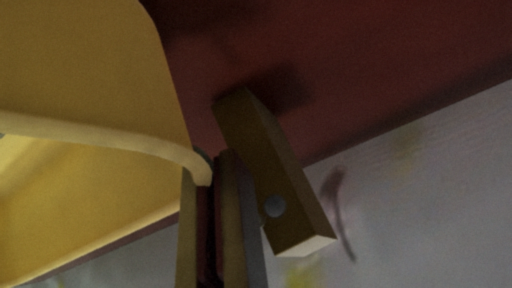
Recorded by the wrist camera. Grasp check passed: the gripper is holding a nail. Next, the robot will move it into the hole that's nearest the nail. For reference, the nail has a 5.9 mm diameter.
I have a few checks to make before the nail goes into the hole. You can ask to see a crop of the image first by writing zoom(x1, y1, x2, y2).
zoom(210, 170, 310, 270)
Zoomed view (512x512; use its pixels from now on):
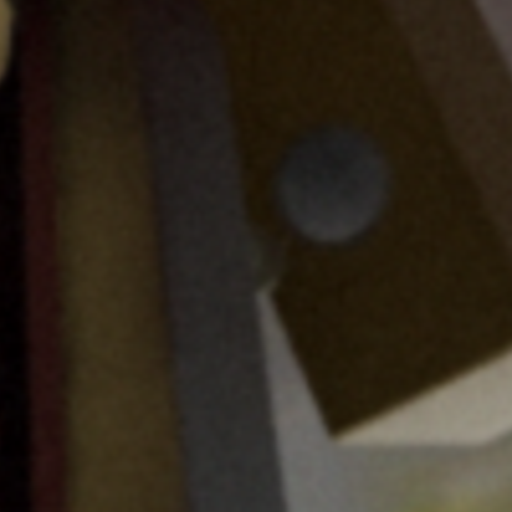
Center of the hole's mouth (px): [332, 186]
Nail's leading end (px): [252, 263]
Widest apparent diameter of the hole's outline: 109 px
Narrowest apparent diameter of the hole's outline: 100 px
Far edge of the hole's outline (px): [283, 172]
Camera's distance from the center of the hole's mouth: 18.1 cm
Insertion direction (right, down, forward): [0.36, 0.25, 0.90]
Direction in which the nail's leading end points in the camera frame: [0.34, 0.53, 0.77]
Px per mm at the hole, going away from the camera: 10.9
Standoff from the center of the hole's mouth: 13 mm
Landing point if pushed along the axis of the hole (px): [303, 275]
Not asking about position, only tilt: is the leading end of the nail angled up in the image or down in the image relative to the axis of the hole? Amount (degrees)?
Hard to tell from this view: probably between 18° up and 35° down. A closer look or another angle would help.
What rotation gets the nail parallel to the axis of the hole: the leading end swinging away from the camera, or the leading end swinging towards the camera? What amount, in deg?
Unclear from this view: probably between 11° towards and 42° away. I'd look again from closer, or from another side.
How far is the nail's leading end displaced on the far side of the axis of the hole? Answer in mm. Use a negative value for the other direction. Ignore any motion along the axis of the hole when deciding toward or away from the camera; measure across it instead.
0
